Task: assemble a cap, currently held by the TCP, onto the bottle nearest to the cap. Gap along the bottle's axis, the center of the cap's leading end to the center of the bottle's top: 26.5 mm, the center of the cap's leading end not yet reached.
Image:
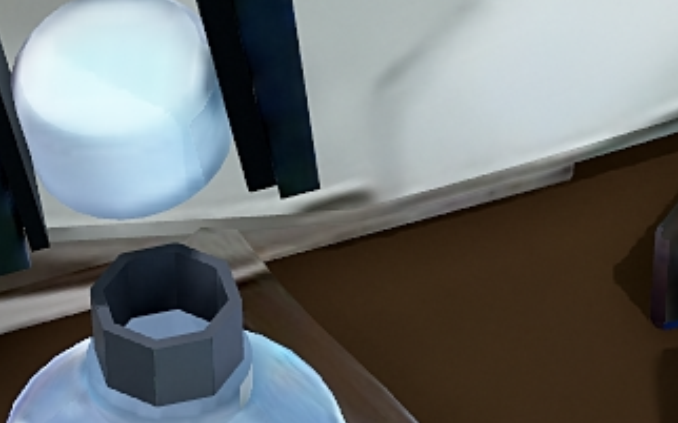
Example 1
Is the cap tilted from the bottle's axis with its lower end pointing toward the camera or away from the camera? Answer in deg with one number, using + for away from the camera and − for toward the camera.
12

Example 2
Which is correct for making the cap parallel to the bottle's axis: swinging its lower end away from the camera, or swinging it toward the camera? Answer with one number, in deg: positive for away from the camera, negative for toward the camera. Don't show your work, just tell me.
-12

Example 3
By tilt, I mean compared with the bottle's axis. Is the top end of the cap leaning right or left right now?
Left

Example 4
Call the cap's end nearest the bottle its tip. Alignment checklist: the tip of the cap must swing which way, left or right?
left

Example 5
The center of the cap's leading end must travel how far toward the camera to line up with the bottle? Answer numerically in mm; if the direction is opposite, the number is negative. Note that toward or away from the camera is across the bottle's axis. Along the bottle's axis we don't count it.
-2.9

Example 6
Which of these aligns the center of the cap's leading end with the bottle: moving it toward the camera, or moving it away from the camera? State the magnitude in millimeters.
2.9 mm away
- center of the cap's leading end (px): (131, 135)
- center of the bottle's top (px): (165, 294)
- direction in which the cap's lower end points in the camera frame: [0.19, 0.54, 0.82]
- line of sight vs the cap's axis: 38 deg
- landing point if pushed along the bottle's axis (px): (143, 313)
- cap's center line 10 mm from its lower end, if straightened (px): (126, 63)
